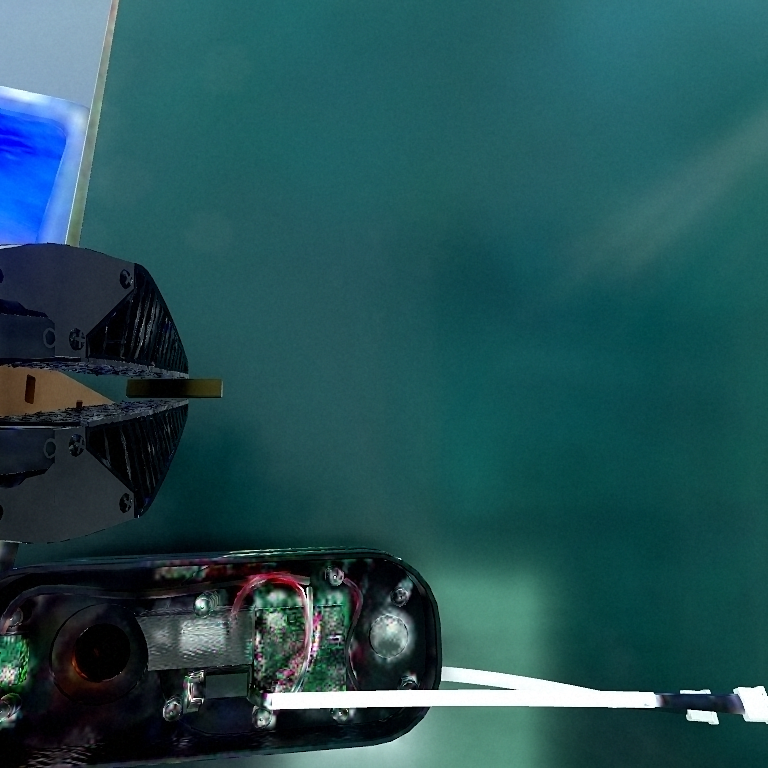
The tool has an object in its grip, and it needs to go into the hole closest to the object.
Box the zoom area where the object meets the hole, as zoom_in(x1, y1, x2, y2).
zoom_in(0, 200, 310, 510)
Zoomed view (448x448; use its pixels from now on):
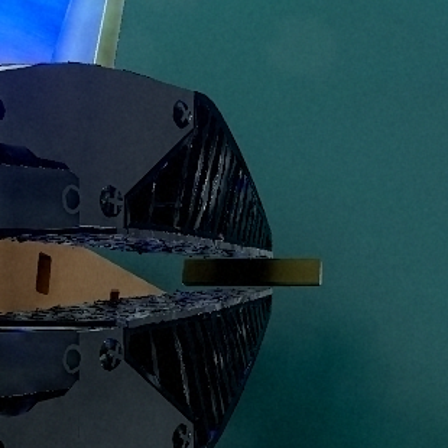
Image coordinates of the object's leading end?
[184, 272]
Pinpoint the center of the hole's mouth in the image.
[43, 273]
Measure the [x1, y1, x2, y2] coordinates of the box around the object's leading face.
[181, 257, 187, 286]
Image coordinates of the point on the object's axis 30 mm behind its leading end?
[320, 272]
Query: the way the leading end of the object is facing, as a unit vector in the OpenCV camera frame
[-0.99, 0.00, -0.14]
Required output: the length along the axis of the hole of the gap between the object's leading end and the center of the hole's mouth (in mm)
31.1 mm
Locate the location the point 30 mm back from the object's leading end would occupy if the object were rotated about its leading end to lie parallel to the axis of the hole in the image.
[320, 272]
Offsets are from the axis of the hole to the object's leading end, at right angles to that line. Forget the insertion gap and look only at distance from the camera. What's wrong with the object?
Too close to the camera.
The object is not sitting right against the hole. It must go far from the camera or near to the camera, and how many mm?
Far from the camera, by 3.3 mm.
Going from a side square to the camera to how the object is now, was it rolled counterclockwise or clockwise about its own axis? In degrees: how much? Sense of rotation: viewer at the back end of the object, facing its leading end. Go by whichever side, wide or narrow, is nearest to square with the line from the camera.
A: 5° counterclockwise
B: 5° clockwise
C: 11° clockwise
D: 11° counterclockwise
C
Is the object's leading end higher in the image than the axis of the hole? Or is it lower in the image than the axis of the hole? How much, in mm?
Higher, 0.4 mm
